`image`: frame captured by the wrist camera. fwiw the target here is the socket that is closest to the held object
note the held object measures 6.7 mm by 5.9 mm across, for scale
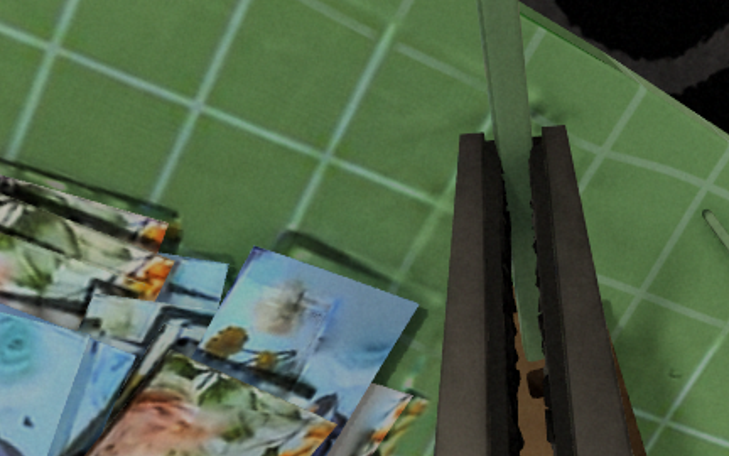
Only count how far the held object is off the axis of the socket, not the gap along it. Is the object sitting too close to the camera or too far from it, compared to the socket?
Too close

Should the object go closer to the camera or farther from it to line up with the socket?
Farther

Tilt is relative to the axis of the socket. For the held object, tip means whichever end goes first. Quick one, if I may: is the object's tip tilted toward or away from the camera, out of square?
Toward

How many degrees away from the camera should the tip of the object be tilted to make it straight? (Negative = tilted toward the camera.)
2°

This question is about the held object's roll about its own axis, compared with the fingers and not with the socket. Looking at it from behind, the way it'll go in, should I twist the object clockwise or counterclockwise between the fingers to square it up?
clockwise

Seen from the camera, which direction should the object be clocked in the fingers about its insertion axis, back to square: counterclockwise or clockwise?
clockwise

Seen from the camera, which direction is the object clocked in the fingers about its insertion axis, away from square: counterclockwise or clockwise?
counterclockwise
